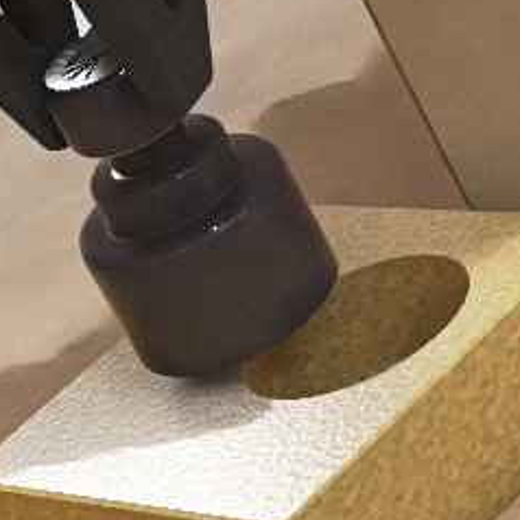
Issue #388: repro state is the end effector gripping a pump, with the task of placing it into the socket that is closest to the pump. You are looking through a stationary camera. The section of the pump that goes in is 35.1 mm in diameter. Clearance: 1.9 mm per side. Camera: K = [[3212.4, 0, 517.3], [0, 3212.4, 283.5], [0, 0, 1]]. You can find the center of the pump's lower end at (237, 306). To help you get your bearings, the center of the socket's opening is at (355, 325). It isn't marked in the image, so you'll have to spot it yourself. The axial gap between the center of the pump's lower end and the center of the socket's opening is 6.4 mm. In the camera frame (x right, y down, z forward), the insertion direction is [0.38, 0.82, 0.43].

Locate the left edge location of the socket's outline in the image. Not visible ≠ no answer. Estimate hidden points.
(243, 382)

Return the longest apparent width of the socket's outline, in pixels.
250

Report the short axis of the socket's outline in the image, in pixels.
105

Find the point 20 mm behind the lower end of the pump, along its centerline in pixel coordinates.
(182, 206)

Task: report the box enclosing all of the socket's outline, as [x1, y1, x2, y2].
[241, 254, 470, 399]

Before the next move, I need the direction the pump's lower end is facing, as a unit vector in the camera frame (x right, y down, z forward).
[0.38, 0.78, 0.49]

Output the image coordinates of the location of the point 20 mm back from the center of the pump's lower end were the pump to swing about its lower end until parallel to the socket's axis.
(183, 201)

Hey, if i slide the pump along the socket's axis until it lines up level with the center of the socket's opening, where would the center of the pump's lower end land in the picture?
(254, 338)

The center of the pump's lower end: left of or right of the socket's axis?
left

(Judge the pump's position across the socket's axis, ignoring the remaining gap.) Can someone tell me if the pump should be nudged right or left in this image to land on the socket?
It should be nudged right.

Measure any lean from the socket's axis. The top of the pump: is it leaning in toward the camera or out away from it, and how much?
In toward the camera, 4 degrees

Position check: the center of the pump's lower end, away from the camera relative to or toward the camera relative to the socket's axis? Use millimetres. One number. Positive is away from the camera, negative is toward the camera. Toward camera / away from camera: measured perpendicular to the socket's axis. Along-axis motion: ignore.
12.9

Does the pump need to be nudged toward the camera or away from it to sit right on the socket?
Toward it

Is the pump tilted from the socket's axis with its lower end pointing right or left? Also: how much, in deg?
1° right
